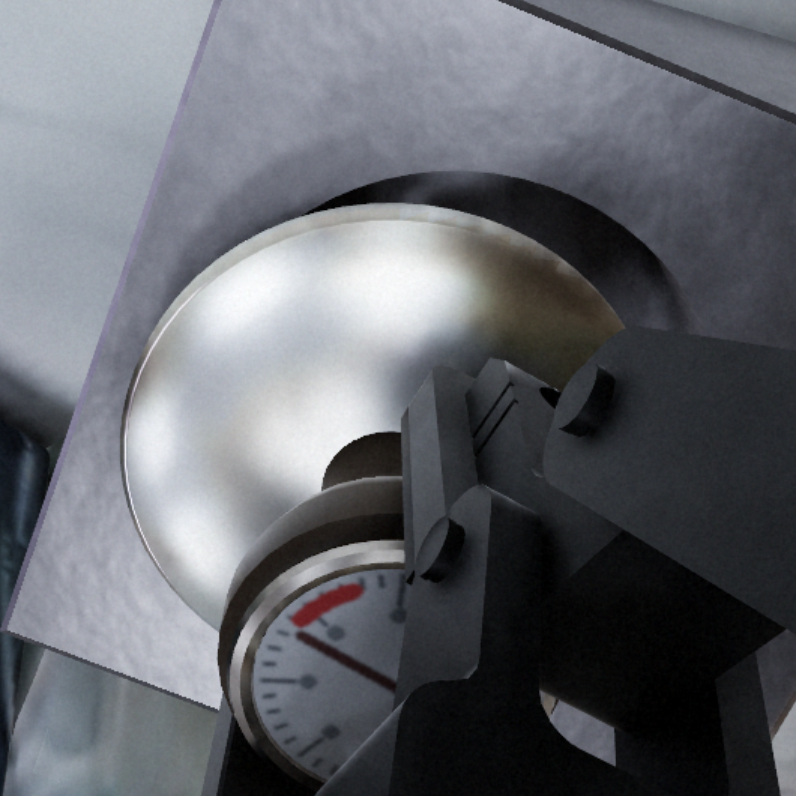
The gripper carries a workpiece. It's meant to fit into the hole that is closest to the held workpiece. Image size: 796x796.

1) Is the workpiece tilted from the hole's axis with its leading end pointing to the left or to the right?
left

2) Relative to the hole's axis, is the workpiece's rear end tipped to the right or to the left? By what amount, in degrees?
right, 3°

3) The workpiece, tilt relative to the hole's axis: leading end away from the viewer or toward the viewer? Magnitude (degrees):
toward, 6°

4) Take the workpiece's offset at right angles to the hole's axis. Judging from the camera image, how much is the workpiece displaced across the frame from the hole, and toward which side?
8.5 mm toward the left

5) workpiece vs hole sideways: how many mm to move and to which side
8.5 mm, right
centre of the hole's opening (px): (451, 437)
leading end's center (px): (389, 460)
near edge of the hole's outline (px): (465, 170)
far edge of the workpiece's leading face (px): (381, 675)
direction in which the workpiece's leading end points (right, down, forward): [0.02, -0.40, 0.91]
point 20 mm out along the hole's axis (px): (452, 494)
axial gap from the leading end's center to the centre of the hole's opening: 9.3 mm
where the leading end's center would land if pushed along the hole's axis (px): (391, 435)
